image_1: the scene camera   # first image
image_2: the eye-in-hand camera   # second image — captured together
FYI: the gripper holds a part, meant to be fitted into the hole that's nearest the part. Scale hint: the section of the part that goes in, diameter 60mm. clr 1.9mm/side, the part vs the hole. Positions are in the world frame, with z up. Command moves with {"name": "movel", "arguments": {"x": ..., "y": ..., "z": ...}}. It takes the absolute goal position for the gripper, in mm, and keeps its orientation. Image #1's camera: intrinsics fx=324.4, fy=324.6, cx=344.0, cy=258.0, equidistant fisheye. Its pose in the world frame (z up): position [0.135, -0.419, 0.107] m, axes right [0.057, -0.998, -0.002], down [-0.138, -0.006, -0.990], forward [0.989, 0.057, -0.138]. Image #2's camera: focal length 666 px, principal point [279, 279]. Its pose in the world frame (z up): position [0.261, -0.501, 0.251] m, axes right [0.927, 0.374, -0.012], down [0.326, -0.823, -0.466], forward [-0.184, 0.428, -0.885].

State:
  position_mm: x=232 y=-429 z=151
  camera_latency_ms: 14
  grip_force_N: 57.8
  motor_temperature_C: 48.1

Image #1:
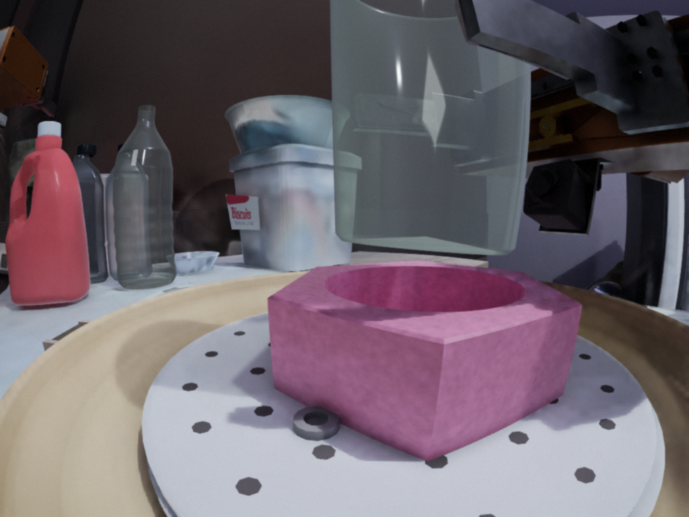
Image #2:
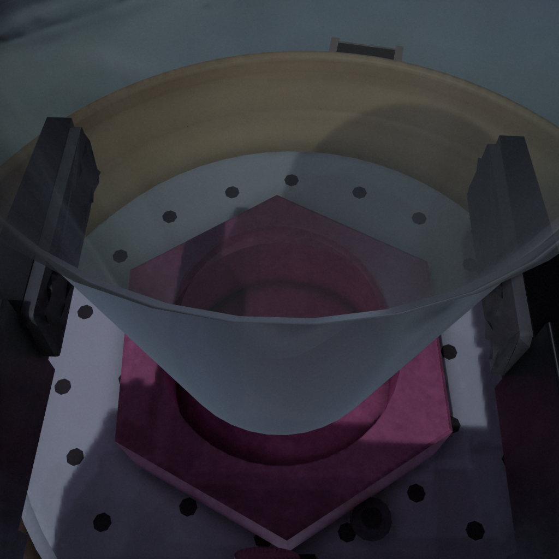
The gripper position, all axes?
x=232 y=-429 z=151
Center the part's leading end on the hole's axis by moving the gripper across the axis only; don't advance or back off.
{"name": "movel", "arguments": {"x": 232, "y": -430, "z": 151}}
